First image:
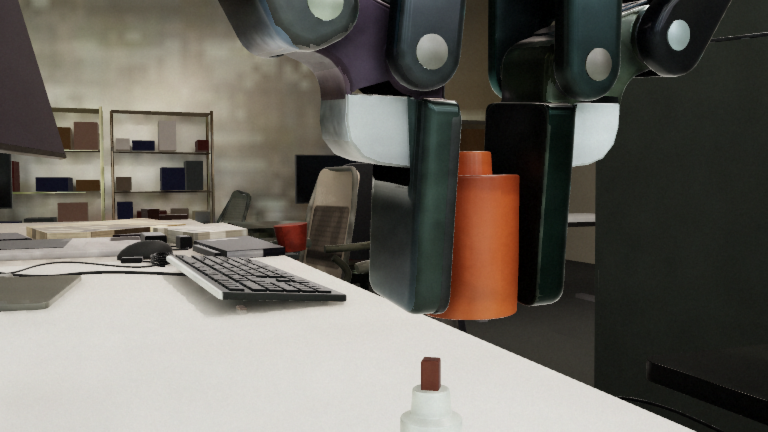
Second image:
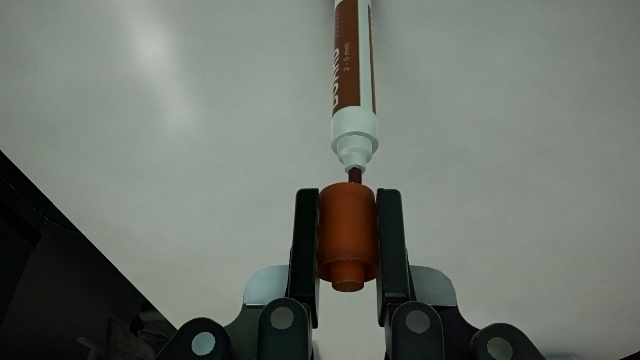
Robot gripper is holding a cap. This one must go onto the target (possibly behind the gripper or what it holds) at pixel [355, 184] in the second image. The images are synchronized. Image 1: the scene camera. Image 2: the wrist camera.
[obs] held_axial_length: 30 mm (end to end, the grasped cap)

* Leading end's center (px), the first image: (468, 311)
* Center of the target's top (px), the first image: (430, 358)
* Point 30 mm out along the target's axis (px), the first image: (430, 210)
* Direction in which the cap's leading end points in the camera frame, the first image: [0.02, 1.00, 0.05]
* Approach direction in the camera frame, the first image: [0.01, 1.00, 0.04]
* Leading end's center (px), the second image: (346, 196)
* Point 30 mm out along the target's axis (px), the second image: (356, 263)
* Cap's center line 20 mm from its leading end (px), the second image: (347, 254)
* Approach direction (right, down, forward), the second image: [0.03, -0.84, 0.55]
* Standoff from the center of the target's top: 11 mm
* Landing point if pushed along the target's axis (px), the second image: (346, 168)
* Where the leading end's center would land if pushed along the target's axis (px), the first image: (468, 368)
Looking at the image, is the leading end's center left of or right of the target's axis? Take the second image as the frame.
Left
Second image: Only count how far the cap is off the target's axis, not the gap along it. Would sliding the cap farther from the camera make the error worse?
No
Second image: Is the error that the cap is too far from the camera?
No
